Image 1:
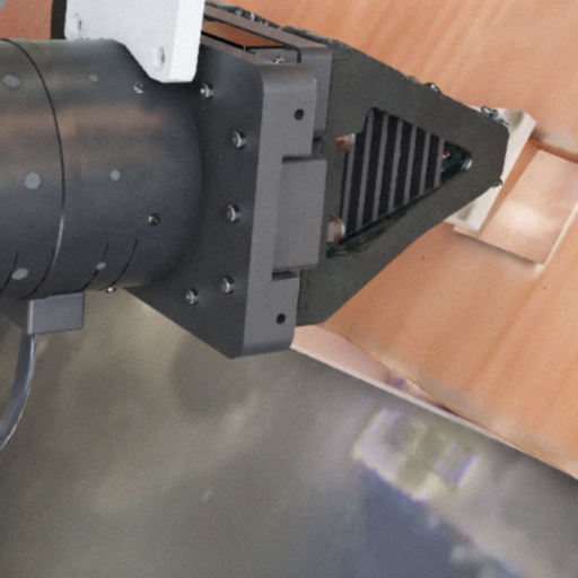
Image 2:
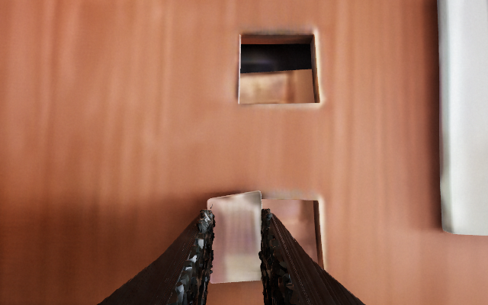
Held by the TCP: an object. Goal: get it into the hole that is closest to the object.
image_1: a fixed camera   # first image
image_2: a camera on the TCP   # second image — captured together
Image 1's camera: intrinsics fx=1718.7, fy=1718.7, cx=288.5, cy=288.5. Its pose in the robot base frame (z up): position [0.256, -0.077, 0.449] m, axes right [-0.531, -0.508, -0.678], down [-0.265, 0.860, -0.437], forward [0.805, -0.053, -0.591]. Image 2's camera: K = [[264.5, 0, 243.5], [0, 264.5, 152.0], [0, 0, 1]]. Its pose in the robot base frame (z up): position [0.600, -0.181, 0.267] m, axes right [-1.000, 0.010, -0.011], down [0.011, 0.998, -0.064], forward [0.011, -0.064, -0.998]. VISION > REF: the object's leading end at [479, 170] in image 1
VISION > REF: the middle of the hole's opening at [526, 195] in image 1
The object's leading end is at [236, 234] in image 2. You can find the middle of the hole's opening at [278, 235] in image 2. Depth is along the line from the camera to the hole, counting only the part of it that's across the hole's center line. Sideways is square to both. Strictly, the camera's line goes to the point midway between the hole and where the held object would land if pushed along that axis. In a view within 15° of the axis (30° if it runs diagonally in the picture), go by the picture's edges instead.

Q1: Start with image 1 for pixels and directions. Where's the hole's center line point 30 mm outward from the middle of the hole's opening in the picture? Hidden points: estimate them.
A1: [454, 138]

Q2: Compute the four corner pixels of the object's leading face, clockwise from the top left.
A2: [480, 111], [538, 122], [479, 232], [423, 217]

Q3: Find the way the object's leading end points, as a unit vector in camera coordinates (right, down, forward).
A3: [0.65, 0.45, 0.61]

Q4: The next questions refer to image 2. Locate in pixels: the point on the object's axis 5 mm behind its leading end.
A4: [235, 236]

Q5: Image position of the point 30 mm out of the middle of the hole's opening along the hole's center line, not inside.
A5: [290, 259]

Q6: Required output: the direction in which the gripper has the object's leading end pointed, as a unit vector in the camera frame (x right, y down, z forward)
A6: [-0.01, 0.09, 1.00]

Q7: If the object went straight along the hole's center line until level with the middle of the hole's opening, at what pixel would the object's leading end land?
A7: [236, 232]

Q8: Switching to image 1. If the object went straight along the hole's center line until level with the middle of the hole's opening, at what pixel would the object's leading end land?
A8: [487, 176]

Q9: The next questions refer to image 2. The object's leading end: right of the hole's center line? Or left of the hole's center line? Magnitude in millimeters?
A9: left, 18 mm

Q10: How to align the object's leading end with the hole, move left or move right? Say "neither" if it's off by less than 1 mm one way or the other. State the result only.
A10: right

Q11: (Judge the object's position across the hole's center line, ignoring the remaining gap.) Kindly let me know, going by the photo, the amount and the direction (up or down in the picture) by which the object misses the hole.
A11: Up, 1 mm

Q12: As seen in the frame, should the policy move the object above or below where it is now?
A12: Below

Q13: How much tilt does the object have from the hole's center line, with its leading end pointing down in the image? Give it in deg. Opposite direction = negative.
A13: 1

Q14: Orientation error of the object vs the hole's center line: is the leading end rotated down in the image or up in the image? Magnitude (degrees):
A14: down, 1°

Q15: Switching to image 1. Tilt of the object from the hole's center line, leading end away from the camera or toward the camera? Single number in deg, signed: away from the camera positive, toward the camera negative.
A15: 1
